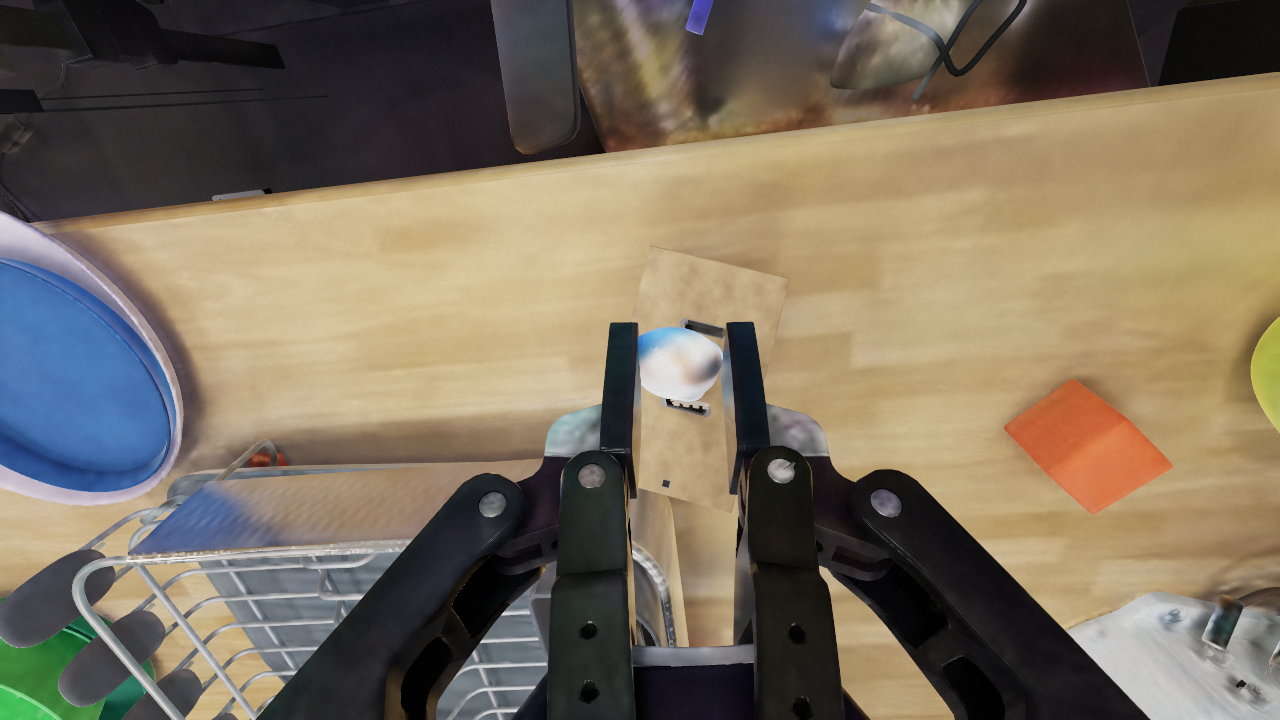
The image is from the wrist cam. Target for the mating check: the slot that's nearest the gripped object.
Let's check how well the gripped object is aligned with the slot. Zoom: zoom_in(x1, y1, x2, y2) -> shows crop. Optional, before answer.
zoom_in(630, 380, 730, 480)
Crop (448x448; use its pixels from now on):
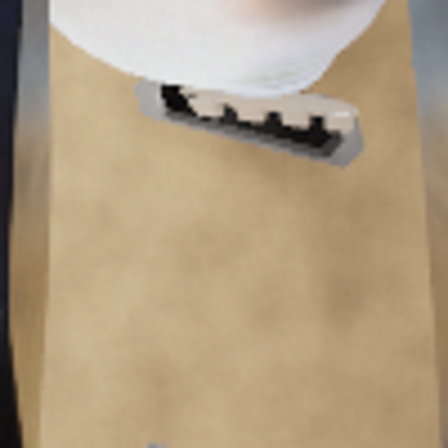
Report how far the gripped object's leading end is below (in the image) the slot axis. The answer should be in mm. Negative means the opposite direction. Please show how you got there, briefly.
Leading end at [274, 117], slot at [249, 116]
Gap along the axis ≈ 8.7 mm
Pushed straight in, it lands at [272, 114]
Its miss has a component of 2.8 px up in the image
Scale that way ≈ 8.75 px/mm
Offset = 2.8 / 8.75 = 0.3 mm
Final answer: -0.3
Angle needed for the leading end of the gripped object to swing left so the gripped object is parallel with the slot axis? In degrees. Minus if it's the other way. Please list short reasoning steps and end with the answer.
Leading end at [274, 117]
50 mm back along its center line: [258, 64]
If it were straight, that would be at [287, 141]
The difference has a component of 28.5 px left
At about 11.08 px/mm, that's 28.5 / 11.08 = 2.6 mm
Its rear end leans asin(2.6 / 50) = 3° that way, so its leading end points right
Final answer: 3
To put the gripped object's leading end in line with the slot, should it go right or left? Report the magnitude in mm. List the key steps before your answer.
Leading end at [274, 117], slot at [249, 116]
Gap along the axis ≈ 8.7 mm
Pushed straight in, it lands at [272, 114]
Its miss has a component of 23.3 px right
Scale that way ≈ 8.76 px/mm
Offset = 23.3 / 8.76 = 2.7 mm
Final answer: 2.7 mm left
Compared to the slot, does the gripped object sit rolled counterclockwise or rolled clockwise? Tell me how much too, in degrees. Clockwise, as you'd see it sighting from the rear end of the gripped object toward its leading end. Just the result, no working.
8 degrees counterclockwise
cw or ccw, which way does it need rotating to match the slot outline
cw
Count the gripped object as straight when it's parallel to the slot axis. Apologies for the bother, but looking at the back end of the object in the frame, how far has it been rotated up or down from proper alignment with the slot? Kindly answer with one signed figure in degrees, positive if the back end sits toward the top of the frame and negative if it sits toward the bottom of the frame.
+8°
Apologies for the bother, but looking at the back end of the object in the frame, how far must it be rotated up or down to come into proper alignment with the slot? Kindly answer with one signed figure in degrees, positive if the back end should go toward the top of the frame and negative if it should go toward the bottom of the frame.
-8°
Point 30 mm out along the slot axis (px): [253, 129]
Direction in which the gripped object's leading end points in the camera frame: [0.12, 0.18, 0.98]
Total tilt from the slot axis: 9 degrees
